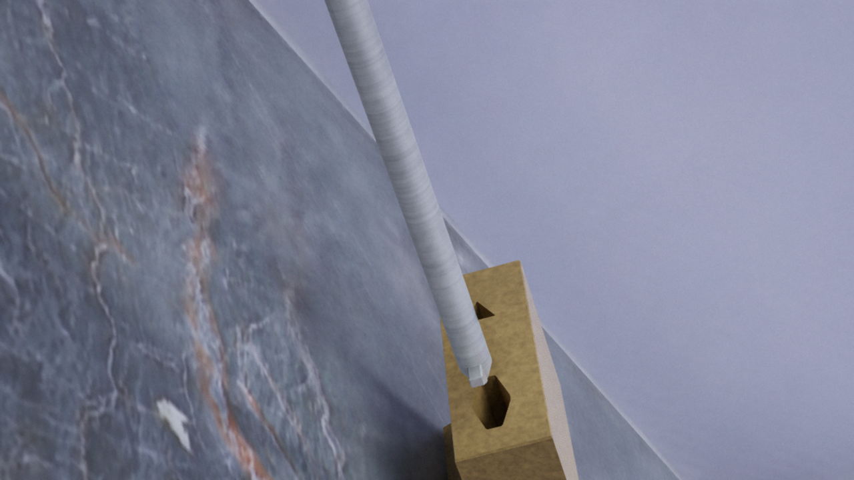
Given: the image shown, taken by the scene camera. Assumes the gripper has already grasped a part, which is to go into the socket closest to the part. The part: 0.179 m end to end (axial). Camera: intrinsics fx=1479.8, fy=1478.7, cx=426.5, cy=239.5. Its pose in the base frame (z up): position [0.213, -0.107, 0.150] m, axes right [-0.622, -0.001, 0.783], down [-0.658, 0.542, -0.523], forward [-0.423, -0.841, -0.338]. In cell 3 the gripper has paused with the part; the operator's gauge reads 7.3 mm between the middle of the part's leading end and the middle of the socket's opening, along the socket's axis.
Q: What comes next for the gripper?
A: It's lined up and straight, so push it straight in.

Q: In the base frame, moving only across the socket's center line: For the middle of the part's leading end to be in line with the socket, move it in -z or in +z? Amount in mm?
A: +z, 0.3 mm

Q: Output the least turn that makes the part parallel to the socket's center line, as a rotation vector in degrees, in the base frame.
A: [0, 0, 1]

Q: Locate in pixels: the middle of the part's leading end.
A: [480, 377]

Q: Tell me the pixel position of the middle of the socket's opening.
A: [490, 401]

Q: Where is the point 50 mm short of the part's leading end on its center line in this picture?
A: [413, 190]

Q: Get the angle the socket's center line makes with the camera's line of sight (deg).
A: 46.9°

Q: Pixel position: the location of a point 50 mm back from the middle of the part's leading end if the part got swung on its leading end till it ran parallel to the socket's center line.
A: [412, 192]

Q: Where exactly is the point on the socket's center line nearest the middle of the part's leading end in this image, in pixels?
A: [482, 377]

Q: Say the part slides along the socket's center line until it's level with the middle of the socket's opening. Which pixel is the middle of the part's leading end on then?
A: [489, 401]
